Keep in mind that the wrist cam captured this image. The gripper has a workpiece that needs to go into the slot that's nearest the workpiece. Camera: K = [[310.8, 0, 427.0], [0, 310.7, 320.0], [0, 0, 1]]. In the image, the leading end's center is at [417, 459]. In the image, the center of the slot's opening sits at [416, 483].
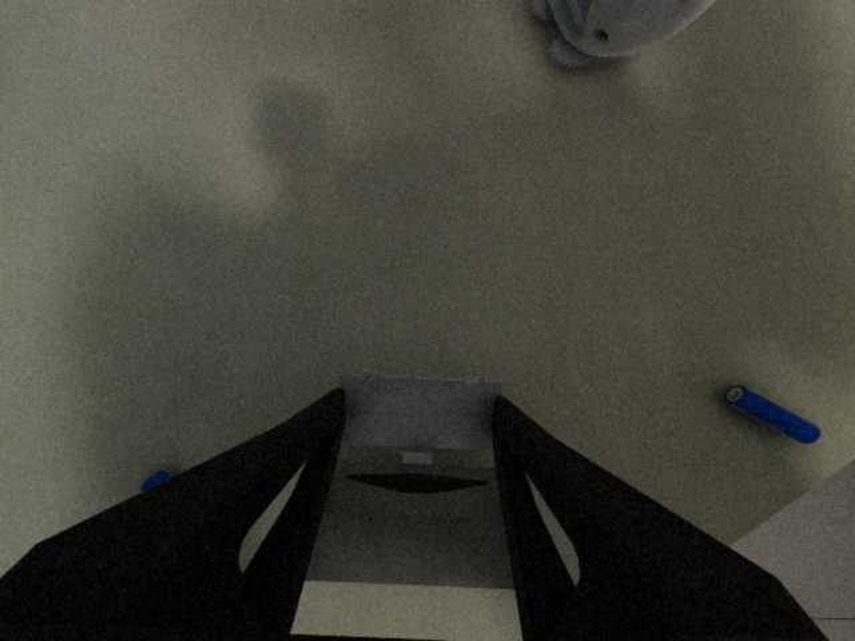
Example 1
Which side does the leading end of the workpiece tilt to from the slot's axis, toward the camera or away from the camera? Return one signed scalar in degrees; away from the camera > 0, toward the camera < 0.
5.2
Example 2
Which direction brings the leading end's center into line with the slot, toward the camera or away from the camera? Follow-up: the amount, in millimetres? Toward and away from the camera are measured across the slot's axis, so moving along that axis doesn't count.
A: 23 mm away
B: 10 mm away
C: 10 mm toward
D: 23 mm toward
B
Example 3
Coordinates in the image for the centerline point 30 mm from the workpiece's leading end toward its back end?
[419, 394]
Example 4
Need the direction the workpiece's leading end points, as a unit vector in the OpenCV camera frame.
[-0.04, 0.93, 0.36]
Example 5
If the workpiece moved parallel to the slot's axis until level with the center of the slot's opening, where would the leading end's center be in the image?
[415, 502]
